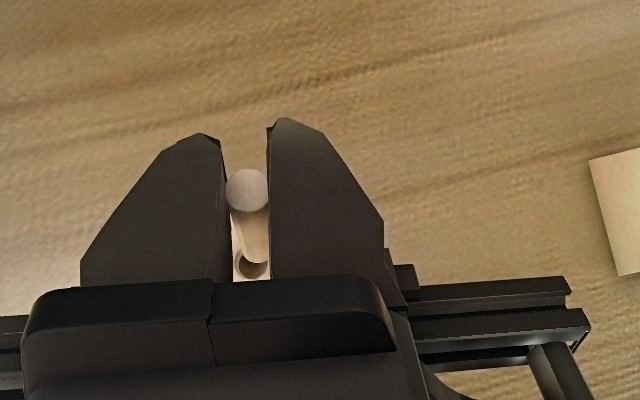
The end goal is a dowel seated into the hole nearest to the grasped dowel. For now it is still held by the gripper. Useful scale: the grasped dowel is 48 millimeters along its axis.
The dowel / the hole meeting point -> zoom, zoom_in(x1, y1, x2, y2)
zoom_in(200, 190, 310, 300)
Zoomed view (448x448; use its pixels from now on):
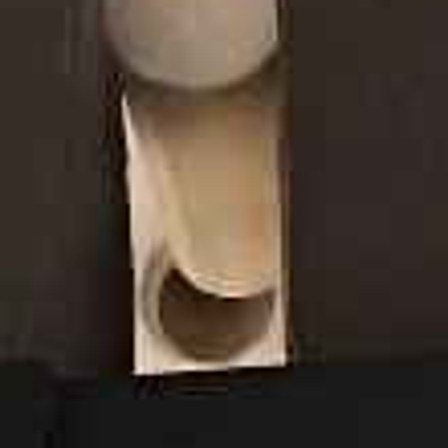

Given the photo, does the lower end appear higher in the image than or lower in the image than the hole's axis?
Higher

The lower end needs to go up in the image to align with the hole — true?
No

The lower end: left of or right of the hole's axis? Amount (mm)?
Right, 2.0 mm

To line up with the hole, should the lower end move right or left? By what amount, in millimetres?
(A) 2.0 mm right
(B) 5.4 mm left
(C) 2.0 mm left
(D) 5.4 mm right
C

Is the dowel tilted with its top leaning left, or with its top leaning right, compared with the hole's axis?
Left

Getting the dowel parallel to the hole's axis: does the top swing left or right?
Right

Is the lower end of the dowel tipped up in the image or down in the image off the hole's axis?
Down

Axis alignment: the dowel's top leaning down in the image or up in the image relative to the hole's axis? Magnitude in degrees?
Up, 10°
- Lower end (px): [236, 233]
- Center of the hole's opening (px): [208, 296]
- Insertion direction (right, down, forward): [-0.10, 0.16, 0.98]

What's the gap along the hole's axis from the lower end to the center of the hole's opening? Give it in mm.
Hard to tell when looking along the axis: about 0 to 15 mm. A side view would help.
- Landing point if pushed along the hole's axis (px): [237, 238]
